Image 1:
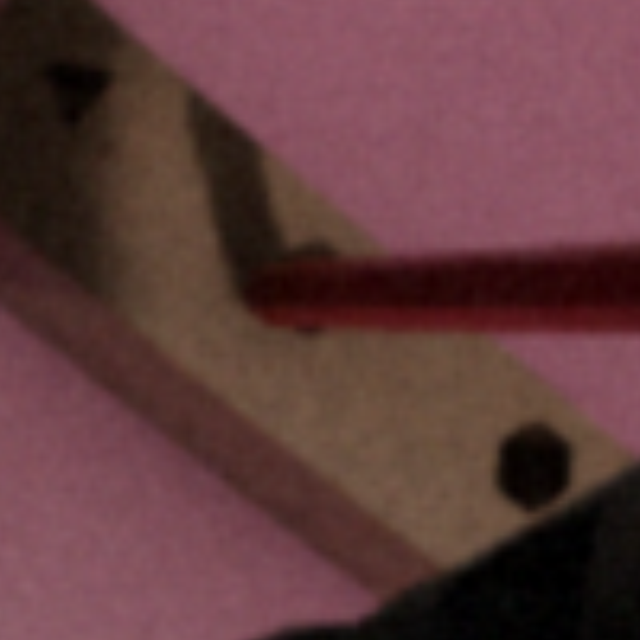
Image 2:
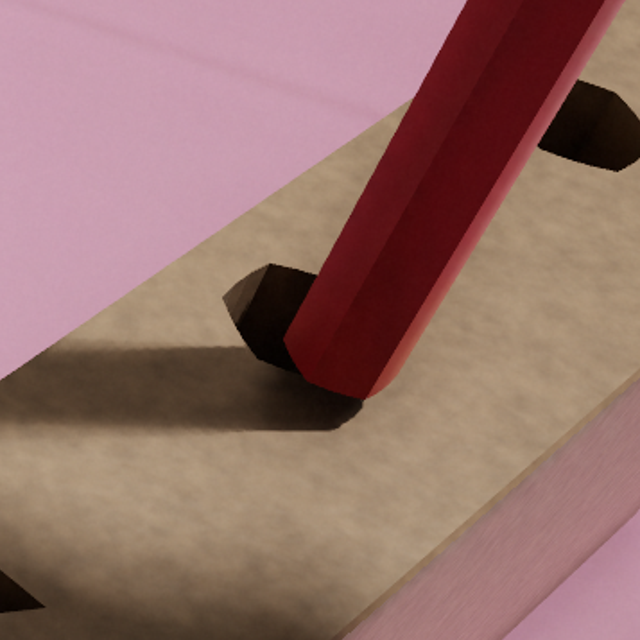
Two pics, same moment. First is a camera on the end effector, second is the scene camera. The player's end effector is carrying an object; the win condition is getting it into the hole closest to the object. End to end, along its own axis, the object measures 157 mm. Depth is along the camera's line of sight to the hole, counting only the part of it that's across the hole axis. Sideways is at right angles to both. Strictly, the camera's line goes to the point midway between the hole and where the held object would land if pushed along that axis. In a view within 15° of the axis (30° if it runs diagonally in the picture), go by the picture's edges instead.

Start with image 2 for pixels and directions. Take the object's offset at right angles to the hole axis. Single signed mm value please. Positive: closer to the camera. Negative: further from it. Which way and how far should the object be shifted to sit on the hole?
-5.9
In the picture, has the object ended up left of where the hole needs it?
No
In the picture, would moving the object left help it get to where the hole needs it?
Yes
